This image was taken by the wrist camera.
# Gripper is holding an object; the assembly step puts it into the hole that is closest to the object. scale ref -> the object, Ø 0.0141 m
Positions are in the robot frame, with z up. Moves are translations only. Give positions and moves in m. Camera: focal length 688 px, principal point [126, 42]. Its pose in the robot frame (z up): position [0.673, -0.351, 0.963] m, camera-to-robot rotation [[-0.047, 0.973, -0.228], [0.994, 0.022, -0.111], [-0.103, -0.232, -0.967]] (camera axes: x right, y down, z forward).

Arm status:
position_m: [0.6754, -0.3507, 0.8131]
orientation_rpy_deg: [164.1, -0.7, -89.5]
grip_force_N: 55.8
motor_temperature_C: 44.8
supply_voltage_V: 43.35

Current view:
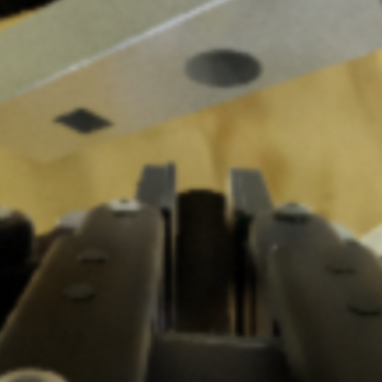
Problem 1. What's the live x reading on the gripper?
0.6754 m
